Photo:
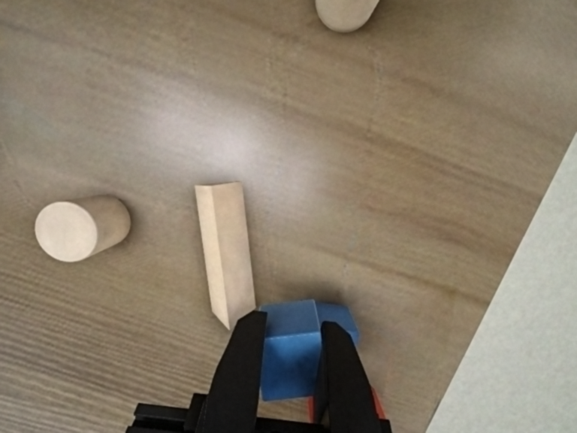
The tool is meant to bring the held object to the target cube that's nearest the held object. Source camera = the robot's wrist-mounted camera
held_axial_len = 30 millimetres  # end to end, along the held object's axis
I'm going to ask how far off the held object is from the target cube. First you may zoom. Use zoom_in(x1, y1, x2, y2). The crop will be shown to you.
zoom_in(160, 180, 390, 410)
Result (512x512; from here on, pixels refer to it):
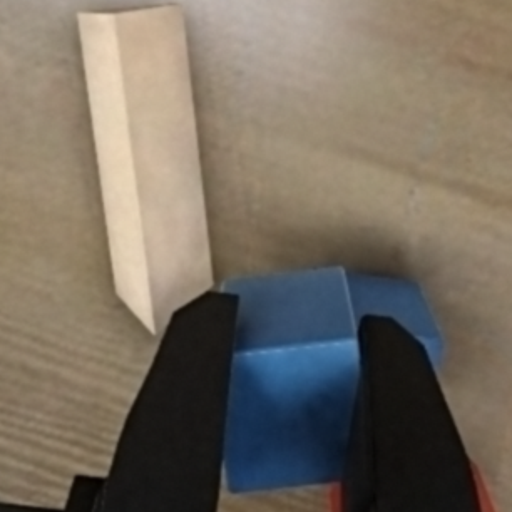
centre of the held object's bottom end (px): (290, 330)
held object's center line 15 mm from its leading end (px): (290, 370)
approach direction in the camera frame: [-0.01, -0.17, 0.98]
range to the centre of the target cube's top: 17.0 cm
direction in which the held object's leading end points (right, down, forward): [0.00, -0.17, 0.99]
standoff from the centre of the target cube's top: 0.8 mm
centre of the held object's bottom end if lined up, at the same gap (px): (371, 393)
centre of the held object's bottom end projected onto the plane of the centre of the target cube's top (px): (290, 328)
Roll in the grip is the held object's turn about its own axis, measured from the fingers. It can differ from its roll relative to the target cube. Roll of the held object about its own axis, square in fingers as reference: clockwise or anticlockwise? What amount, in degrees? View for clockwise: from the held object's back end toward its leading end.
14° anticlockwise
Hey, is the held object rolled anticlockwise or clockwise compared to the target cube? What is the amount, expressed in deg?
16° anticlockwise
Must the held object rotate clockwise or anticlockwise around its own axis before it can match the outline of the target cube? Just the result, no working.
clockwise
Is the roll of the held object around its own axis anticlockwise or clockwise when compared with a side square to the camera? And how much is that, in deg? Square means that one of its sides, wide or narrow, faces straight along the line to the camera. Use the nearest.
6° anticlockwise
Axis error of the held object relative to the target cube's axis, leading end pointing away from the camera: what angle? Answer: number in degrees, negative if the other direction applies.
0
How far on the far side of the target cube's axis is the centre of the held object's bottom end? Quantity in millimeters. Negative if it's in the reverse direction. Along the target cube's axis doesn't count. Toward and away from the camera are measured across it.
-18.0
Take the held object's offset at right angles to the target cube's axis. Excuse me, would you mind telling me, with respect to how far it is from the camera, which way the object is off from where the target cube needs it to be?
Too near the camera
